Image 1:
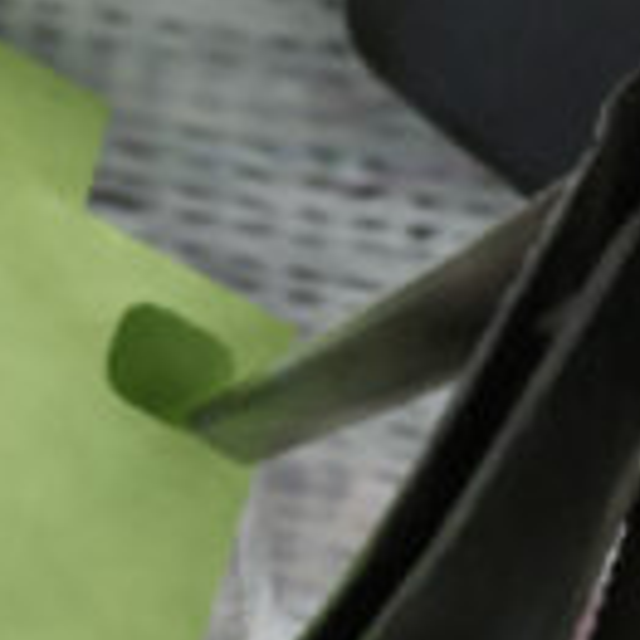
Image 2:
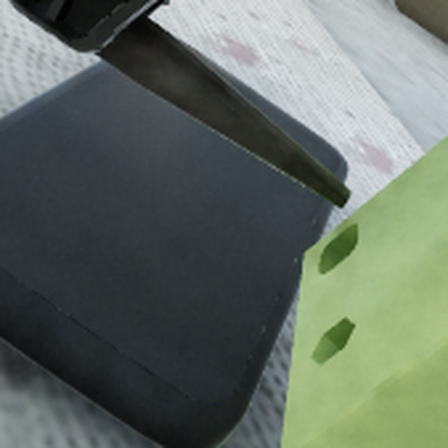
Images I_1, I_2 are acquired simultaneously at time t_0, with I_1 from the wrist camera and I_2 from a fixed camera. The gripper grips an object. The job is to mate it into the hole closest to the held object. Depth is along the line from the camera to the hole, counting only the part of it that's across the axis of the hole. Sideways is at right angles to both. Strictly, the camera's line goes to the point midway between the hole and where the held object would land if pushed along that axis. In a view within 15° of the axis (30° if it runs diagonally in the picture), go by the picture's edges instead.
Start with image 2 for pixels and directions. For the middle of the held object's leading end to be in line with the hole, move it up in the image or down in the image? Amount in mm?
5.3 mm down

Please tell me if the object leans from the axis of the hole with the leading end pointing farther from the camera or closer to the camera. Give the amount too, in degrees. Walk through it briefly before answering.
If it were straight, the object would be seen about 73° from end-on
It's seen about 84° from end-on
Its rear end leans 84 - 73 = 11° farther from the camera, so its leading end points closer to the camera
Answer: 11° closer
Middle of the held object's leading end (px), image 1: (221, 440)
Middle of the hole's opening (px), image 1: (171, 368)
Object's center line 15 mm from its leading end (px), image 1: (399, 347)
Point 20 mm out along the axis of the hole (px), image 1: (354, 269)
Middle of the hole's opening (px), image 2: (338, 248)
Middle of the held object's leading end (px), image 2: (346, 199)
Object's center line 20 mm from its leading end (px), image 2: (222, 108)
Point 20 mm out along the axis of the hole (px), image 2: (227, 144)
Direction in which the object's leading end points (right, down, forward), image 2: [0.80, 0.58, 0.14]
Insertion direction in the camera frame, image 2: [0.68, 0.64, 0.35]
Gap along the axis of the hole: 3.4 mm
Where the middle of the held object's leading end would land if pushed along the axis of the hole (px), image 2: (364, 217)
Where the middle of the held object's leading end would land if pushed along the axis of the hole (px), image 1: (191, 454)
